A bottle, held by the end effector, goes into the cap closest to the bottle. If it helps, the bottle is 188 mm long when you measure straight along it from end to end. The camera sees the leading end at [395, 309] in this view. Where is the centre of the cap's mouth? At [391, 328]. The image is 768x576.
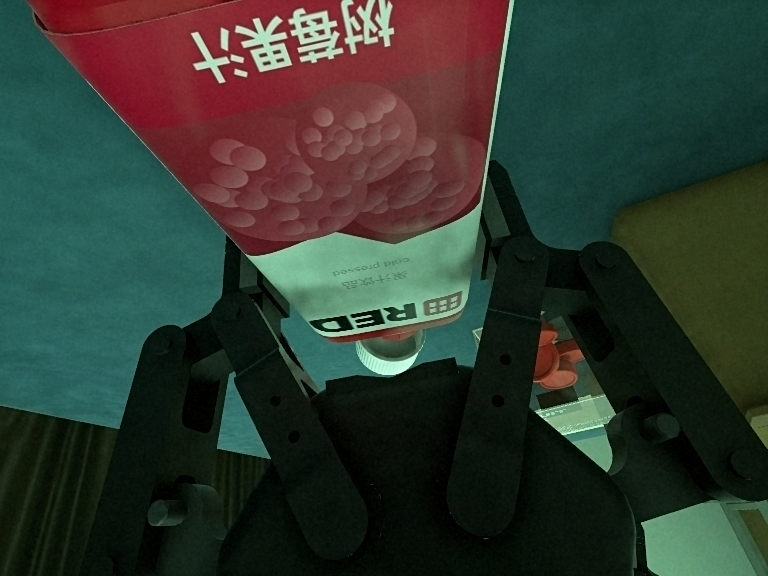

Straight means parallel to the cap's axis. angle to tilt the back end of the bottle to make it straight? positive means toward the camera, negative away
-13°
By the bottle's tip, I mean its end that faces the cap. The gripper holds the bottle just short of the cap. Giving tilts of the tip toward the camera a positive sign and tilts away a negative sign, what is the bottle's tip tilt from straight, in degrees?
-13°
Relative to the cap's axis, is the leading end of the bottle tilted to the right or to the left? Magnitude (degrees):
right, 11°
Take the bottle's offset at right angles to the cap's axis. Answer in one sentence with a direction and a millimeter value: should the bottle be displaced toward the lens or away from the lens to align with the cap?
It should be displaced 1.4 mm toward the lens.
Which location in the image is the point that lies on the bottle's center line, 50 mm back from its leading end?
[382, 265]
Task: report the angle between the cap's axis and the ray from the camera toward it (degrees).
28°
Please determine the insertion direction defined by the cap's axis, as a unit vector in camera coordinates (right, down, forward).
[-0.12, 0.54, 0.83]
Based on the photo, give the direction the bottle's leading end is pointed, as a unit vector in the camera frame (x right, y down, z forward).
[0.13, 0.40, 0.91]
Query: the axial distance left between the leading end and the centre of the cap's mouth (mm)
18.1 mm
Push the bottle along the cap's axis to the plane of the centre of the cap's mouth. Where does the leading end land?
[390, 326]
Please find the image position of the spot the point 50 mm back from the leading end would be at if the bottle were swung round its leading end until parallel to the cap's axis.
[412, 249]
